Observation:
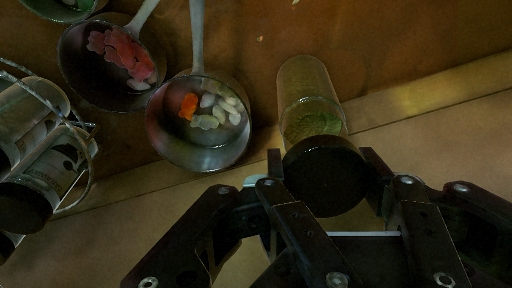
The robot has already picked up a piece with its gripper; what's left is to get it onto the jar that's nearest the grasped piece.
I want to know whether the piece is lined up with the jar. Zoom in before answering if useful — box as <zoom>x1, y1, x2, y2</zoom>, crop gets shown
<zoom>230, 100, 400, 270</zoom>
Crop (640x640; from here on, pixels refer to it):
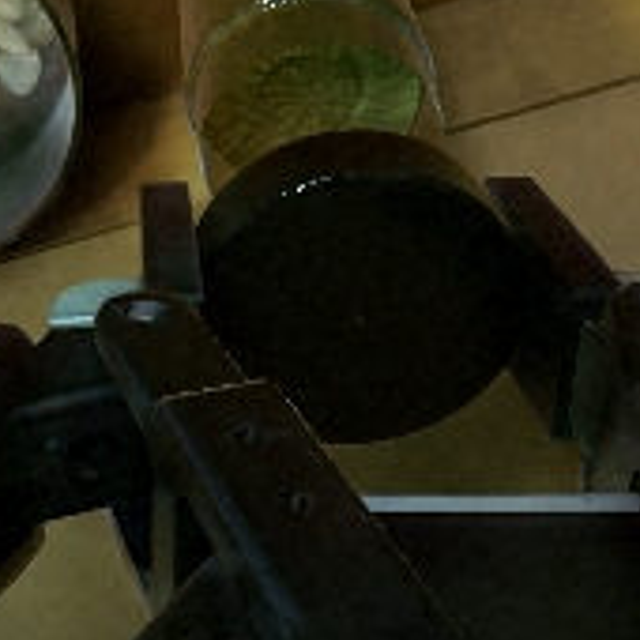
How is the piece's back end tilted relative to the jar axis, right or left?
Right
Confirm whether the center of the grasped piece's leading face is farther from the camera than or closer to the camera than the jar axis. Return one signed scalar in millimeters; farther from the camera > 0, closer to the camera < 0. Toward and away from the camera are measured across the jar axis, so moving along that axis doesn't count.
-0.2
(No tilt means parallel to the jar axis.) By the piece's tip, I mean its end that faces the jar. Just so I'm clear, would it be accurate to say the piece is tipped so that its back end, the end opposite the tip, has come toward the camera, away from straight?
Yes
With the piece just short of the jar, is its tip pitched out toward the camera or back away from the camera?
Back away from the camera
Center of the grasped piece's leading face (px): (343, 269)
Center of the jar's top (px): (309, 104)
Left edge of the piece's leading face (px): (190, 302)
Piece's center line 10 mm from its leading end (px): (356, 309)
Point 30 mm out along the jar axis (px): (333, 213)
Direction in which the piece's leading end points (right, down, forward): [0.02, -0.47, 0.88]
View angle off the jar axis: 35°
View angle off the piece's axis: 35°
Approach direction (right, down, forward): [0.03, -0.60, 0.80]
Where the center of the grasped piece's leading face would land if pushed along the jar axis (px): (308, 103)
